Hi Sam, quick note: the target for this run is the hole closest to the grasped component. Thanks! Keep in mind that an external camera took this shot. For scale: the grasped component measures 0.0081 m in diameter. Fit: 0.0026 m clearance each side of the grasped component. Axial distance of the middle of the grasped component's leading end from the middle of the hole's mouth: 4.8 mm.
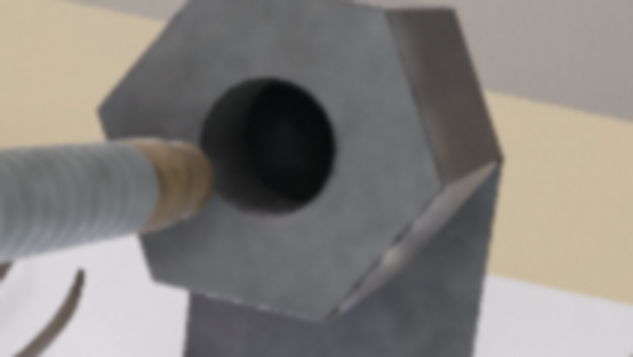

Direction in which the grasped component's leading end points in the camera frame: [0.15, 0.03, 0.99]
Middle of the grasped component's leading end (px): [181, 179]
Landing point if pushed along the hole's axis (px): [197, 175]
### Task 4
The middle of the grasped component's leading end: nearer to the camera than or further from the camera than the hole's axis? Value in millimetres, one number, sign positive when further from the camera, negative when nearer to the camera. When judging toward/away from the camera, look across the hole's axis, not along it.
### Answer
7
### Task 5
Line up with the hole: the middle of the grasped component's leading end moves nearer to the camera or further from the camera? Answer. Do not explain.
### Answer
Nearer
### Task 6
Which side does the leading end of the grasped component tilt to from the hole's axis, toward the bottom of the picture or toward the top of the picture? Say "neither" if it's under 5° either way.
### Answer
neither
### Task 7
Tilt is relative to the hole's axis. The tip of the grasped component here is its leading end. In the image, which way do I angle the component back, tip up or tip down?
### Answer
Tip up
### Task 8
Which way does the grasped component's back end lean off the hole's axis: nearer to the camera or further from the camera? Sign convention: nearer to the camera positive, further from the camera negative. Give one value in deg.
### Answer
1
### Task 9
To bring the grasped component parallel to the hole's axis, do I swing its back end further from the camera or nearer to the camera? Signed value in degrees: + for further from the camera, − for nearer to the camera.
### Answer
1
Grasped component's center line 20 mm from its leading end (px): [103, 190]
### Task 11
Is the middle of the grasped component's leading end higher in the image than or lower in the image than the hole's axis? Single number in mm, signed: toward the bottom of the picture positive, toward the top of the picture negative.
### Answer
1
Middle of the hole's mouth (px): [266, 147]
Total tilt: 3°
